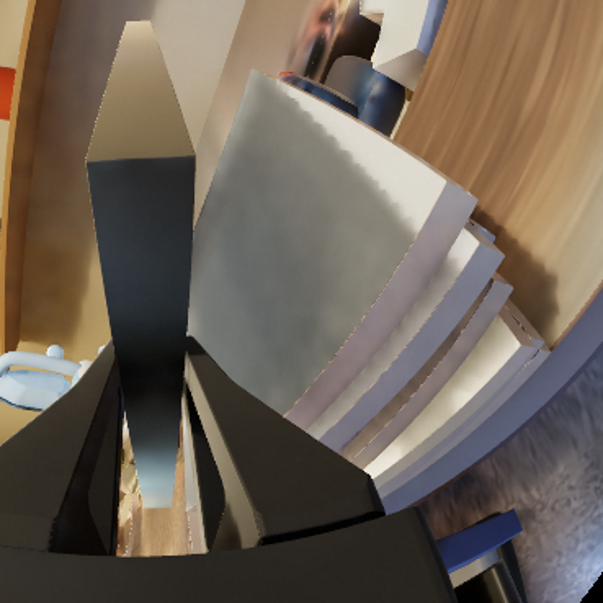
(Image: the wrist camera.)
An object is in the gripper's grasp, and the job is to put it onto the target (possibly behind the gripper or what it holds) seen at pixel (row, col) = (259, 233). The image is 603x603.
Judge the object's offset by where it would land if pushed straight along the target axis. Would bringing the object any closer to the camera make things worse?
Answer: Yes

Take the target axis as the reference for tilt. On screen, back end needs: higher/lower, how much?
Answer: Higher, 16°

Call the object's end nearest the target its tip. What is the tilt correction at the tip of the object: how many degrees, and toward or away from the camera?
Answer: 7° away from the camera
